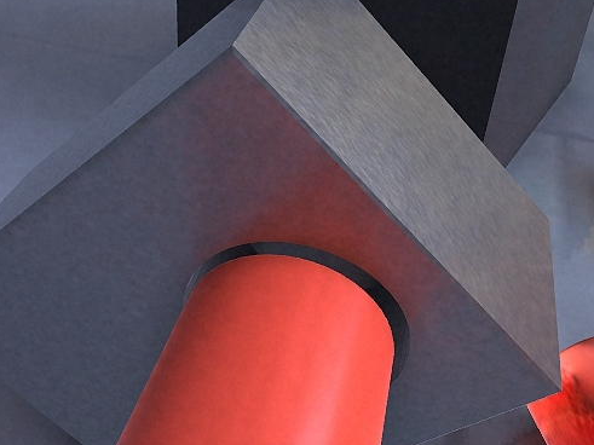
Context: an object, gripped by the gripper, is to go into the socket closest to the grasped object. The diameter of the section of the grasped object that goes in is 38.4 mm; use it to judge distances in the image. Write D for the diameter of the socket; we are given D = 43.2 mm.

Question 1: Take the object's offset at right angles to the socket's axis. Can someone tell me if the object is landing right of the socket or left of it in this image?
It's landing left of it.

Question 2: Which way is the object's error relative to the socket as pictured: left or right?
Left

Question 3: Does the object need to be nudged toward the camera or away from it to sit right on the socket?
Away from it

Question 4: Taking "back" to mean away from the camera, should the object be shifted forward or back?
back

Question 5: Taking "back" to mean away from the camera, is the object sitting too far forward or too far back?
too far forward
